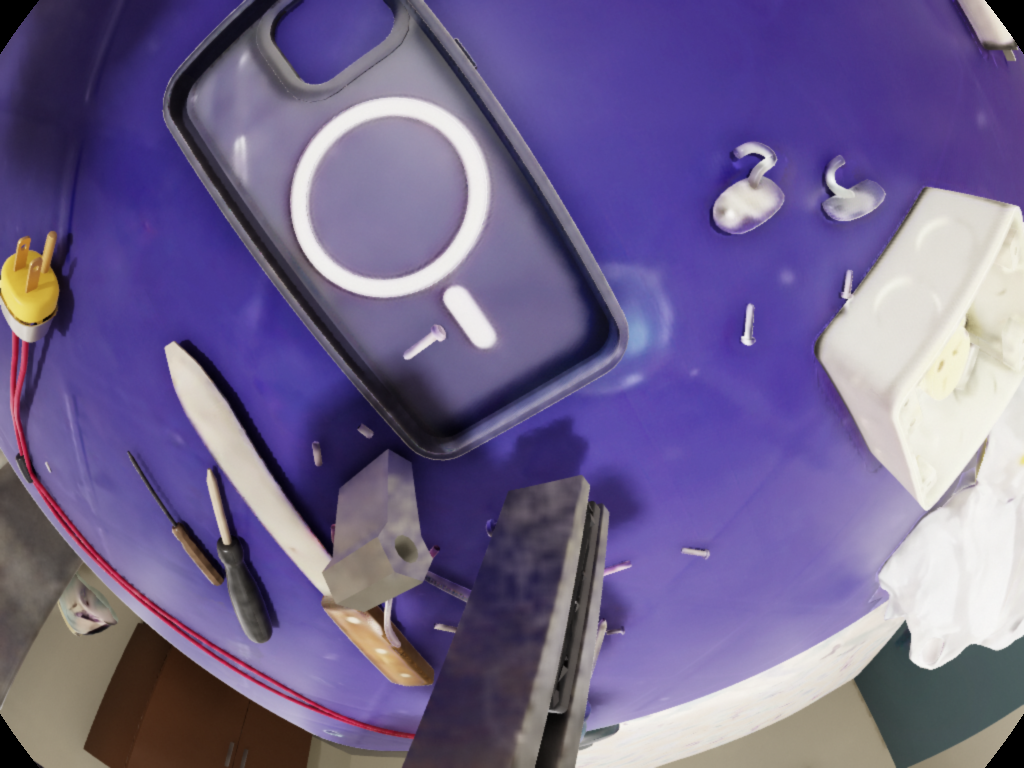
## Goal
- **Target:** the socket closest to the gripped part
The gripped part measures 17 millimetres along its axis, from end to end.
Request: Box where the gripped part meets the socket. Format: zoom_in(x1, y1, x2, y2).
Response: zoom_in(380, 480, 530, 630)
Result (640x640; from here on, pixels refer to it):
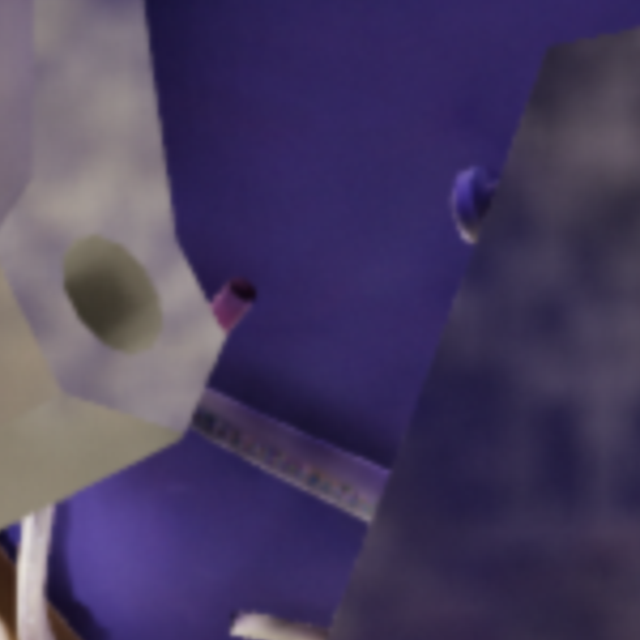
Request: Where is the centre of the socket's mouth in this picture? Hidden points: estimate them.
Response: [113, 293]
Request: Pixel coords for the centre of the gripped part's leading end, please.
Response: [467, 214]
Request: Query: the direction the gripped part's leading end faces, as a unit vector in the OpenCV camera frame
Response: [-0.84, 0.44, 0.31]
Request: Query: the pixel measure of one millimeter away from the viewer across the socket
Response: 9.0
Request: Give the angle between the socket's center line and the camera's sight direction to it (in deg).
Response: 51
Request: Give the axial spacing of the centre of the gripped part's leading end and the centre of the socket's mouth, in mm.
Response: 28.3
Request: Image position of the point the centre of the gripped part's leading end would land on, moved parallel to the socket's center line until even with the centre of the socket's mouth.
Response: [150, 396]
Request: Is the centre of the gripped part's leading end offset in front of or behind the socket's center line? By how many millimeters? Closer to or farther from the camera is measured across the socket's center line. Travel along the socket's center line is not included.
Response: 2.5 mm in front
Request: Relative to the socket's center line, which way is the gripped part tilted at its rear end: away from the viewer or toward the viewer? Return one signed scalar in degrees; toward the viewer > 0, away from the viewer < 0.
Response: 1
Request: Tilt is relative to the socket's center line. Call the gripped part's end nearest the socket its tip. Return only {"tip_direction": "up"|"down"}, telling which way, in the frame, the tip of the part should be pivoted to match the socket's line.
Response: {"tip_direction": "down"}
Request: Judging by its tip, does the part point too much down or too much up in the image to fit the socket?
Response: up
